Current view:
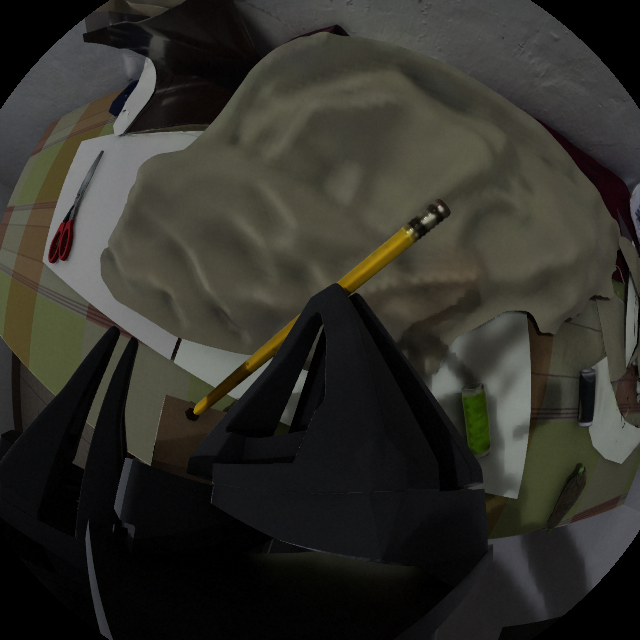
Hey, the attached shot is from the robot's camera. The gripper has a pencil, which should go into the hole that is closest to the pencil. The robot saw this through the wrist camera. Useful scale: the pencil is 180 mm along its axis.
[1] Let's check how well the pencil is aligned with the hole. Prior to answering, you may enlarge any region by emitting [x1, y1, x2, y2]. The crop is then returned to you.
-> [150, 350, 250, 450]
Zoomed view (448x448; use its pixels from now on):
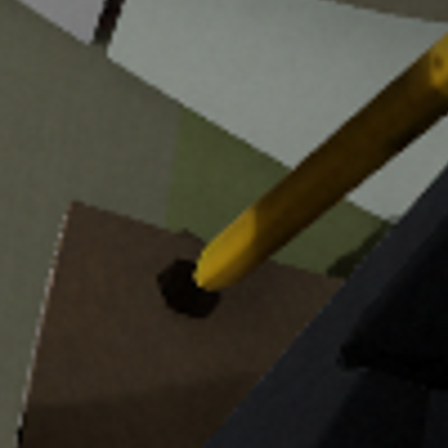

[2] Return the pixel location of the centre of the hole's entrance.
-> (190, 288)

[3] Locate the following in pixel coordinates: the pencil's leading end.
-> (203, 280)

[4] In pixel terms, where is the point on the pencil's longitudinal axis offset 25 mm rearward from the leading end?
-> (277, 217)

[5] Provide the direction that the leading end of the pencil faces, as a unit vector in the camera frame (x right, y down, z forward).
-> [-0.72, 0.58, 0.40]

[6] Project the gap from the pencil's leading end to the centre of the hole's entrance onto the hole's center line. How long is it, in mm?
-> 6.9 mm

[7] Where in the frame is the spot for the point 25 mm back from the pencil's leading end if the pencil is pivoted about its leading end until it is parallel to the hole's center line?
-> (246, 184)

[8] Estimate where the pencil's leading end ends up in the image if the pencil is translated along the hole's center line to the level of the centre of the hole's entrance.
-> (193, 303)

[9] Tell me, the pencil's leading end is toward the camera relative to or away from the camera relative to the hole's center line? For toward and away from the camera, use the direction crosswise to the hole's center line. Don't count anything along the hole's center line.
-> Toward

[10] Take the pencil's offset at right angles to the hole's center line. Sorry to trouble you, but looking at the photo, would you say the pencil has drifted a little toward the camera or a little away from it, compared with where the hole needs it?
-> toward

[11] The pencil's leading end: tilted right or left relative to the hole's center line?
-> Left

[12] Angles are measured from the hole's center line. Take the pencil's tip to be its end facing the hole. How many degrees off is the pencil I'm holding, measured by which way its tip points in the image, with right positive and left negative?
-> -13°

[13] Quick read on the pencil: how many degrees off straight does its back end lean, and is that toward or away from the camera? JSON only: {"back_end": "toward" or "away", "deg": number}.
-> {"back_end": "toward", "deg": 5}

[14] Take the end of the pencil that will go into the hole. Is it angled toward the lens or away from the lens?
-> Away from the lens

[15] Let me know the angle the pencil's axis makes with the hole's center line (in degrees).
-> 14
